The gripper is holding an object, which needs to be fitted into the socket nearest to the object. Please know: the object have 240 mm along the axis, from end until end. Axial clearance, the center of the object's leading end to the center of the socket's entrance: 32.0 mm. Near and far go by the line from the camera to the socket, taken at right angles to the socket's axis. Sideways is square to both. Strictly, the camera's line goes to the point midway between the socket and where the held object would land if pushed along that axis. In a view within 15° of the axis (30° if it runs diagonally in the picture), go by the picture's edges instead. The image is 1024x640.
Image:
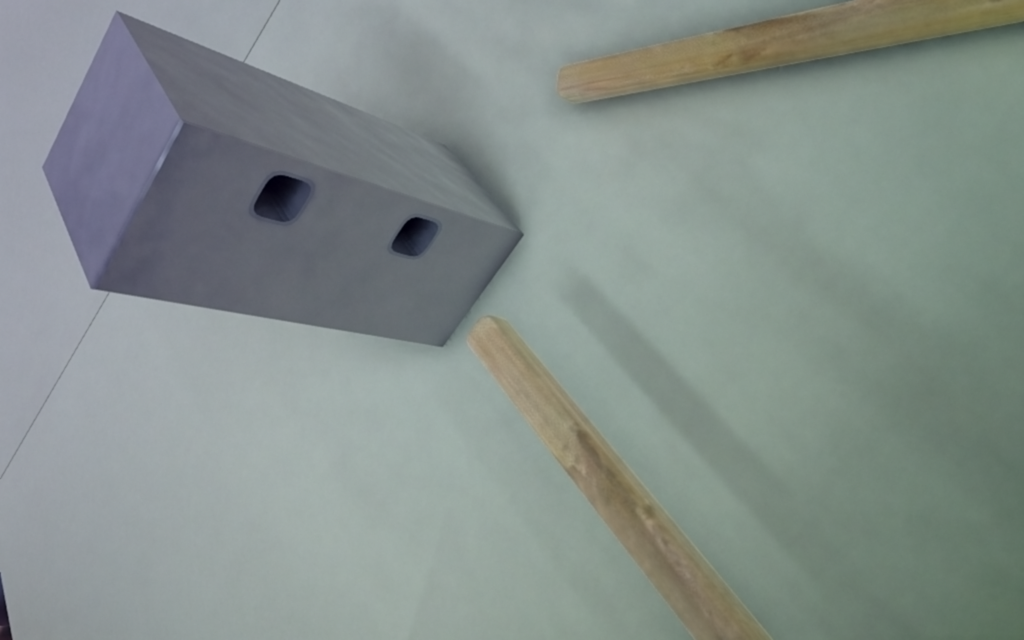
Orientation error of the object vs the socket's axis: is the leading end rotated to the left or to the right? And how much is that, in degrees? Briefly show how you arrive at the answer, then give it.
Leading end at [483, 327]
50 mm back along its center line: [652, 538]
If it were straight, that would be at [647, 541]
The difference has a component of 5.8 px to the right
At about 6.6 px/mm, that's 5.8 / 6.6 = 0.9 mm
Its back end leans asin(0.9 / 50) = 1° that way, so its leading end points to the left
Final answer: Left, 1°

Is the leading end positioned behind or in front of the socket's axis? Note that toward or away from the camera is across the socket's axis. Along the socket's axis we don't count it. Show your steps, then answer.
Leading end at [483, 327], socket at [415, 237]
Gap along the axis ≈ 32.0 mm
Pushed straight in, it lands at [405, 224]
Its miss has a component of 15.9 px toward the viewer
Scale that way ≈ 3.34 px/mm
Offset = 15.9 / 3.34 = 4.8 mm
Final answer: In front
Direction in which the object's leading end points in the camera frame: [-0.53, -0.64, 0.56]
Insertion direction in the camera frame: [-0.52, -0.65, 0.56]
